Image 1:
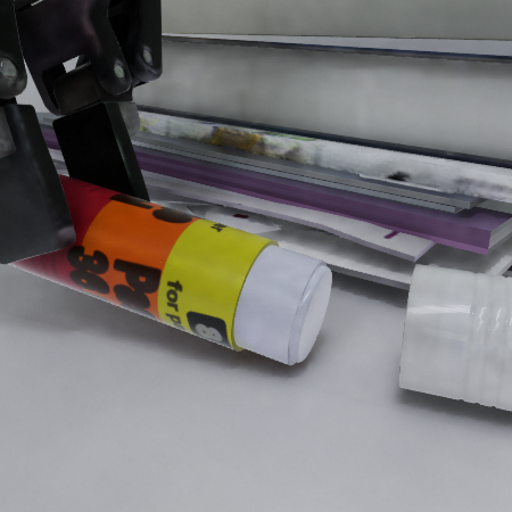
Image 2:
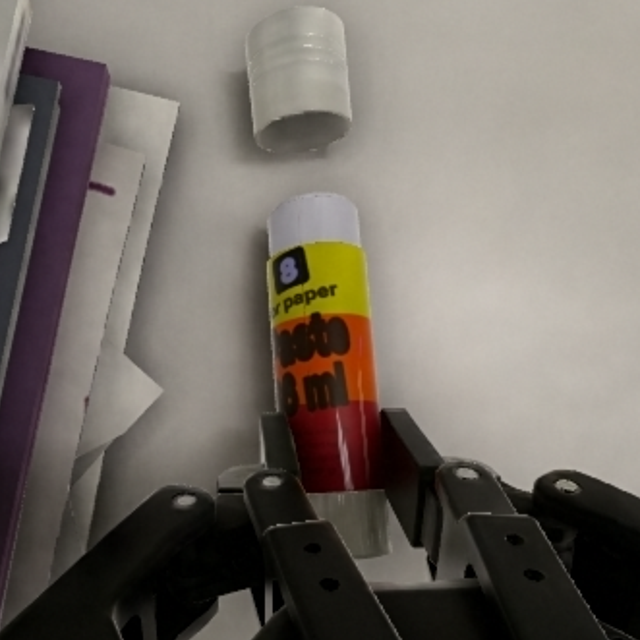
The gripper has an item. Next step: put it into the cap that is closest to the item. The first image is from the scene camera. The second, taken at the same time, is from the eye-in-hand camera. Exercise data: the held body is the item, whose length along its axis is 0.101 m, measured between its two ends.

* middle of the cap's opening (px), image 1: (408, 324)
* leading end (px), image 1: (316, 315)
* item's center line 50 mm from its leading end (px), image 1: (145, 256)
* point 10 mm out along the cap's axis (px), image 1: (367, 317)
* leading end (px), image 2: (311, 210)
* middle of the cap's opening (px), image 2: (303, 133)
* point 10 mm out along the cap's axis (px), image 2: (306, 166)
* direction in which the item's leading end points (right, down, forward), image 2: [-0.06, -0.99, 0.13]
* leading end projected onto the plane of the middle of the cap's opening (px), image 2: (304, 135)
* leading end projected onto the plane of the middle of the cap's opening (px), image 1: (407, 331)

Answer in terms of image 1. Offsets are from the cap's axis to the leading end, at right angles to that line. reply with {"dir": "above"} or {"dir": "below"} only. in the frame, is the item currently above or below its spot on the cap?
{"dir": "below"}

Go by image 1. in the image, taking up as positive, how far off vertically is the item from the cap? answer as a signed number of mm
-1.7 mm

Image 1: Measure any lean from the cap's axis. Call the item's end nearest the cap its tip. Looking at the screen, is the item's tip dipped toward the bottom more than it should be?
Yes

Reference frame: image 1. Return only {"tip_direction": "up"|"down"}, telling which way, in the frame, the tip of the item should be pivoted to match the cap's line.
{"tip_direction": "up"}

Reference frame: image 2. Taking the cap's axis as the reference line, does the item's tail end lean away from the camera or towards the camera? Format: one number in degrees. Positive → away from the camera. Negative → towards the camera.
-8.5

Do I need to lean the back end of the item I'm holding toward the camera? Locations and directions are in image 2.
No.
